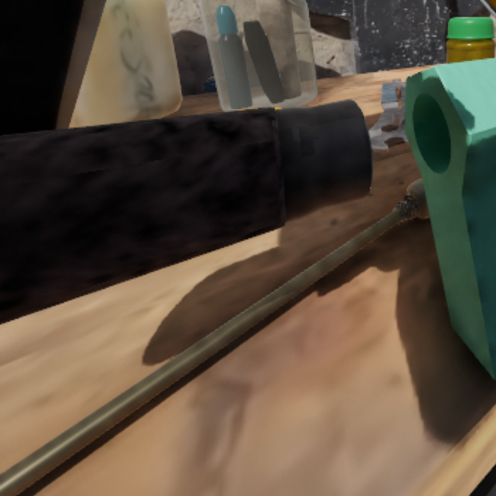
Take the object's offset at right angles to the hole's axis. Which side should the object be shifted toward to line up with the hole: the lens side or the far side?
the far side
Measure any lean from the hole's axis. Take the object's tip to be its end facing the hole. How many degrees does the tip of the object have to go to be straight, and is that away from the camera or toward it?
4°, toward the camera
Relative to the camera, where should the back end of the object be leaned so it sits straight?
Away from the camera
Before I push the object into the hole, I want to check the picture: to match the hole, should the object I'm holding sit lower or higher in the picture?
lower
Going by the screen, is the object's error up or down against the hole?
The error is up on the screen.
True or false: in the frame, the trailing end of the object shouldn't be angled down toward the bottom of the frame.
False
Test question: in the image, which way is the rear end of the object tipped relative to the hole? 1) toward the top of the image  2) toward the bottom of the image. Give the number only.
1
